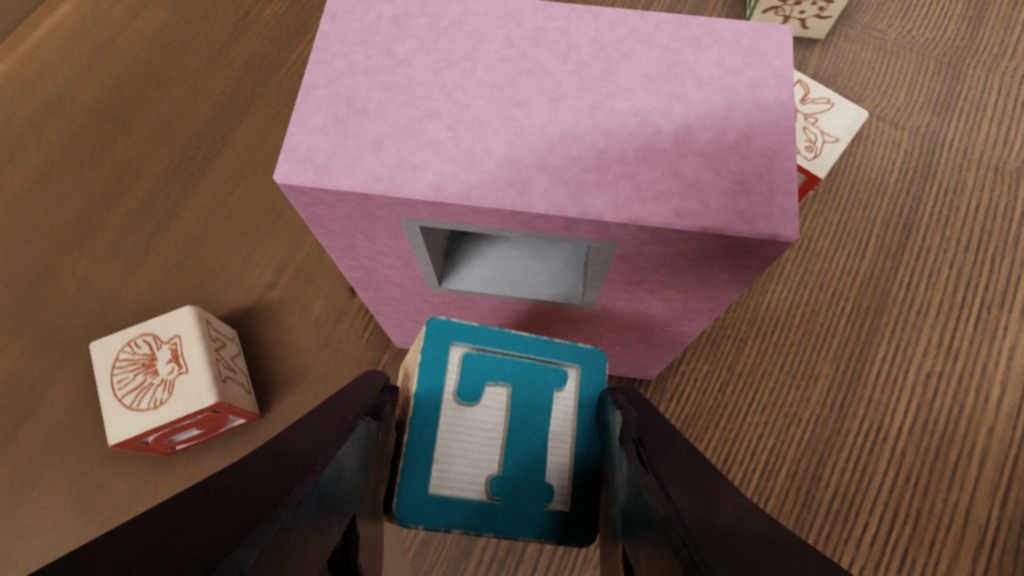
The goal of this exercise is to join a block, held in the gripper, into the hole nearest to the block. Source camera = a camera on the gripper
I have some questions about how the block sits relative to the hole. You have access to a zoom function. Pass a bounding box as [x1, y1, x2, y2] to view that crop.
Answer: [170, 126, 620, 576]
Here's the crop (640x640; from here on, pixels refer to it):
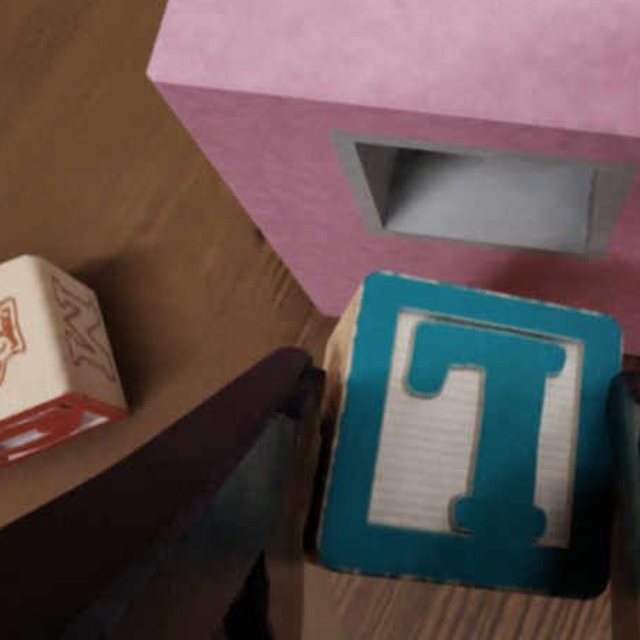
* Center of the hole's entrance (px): (482,204)
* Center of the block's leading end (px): (464,321)
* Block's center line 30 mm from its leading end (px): (432,577)
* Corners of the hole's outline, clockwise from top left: (353,141), (611,172), (585,254), (383,229)
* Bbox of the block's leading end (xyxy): [332, 264, 623, 362]
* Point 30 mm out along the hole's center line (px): (451,425)
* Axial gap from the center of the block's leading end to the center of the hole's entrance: 1.75 cm
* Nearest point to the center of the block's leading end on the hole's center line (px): (465,328)
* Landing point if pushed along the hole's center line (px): (482,193)
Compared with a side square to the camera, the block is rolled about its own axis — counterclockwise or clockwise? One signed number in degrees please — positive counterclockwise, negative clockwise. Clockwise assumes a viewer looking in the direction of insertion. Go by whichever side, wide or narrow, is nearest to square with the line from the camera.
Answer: -13
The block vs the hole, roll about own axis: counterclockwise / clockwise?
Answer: Clockwise
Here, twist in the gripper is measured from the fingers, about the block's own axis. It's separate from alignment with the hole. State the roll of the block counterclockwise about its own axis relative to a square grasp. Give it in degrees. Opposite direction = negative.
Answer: -15
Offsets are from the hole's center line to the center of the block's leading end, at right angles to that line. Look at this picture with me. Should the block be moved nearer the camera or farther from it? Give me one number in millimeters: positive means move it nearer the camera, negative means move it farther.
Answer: -3.9 mm
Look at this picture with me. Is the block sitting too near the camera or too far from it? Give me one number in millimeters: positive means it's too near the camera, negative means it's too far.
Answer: +3.9 mm
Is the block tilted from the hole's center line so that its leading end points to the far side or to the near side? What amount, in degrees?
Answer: Far side, 1 degree
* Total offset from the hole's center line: 0.39 cm
